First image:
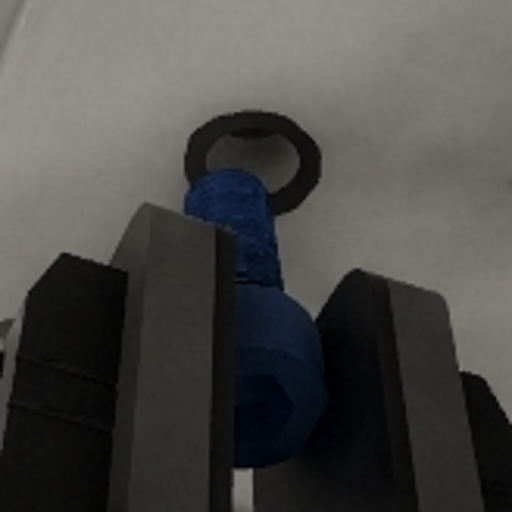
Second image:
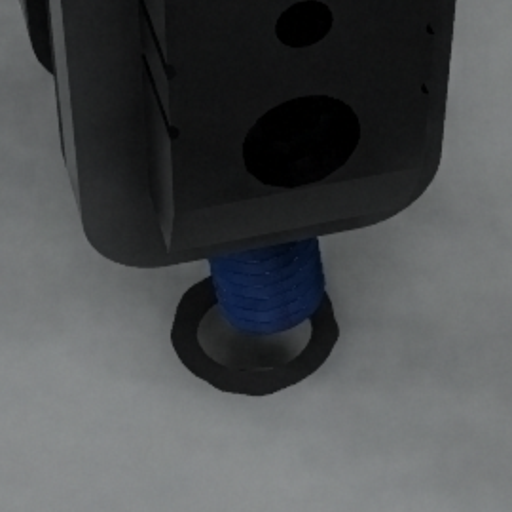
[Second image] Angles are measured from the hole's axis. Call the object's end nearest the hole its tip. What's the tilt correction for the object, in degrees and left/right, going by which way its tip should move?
6° left

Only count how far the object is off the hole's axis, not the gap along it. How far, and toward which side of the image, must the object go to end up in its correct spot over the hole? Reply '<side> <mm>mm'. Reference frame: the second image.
left 1.4mm

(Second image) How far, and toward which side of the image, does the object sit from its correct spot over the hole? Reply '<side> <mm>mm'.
right 1.4mm

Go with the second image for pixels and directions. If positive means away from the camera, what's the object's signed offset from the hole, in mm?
-2.0 mm

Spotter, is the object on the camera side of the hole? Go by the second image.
Yes
